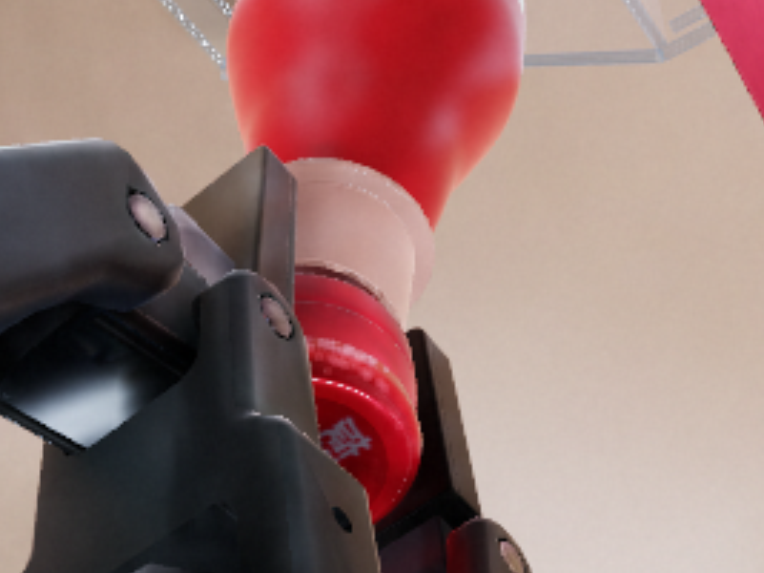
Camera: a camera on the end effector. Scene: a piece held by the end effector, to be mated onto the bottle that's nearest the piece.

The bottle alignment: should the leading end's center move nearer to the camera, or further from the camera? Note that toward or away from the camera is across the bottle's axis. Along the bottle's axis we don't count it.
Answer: nearer
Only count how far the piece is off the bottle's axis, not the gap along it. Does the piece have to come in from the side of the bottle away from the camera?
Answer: Yes
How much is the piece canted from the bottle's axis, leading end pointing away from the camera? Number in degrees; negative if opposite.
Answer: 9
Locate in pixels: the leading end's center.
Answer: (299, 368)
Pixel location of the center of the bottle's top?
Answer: (309, 334)
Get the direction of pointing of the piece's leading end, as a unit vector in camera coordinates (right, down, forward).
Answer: [-0.03, -0.55, 0.84]
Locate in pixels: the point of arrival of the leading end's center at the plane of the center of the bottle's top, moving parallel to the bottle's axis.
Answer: (303, 349)
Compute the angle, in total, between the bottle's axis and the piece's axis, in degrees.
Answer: 11
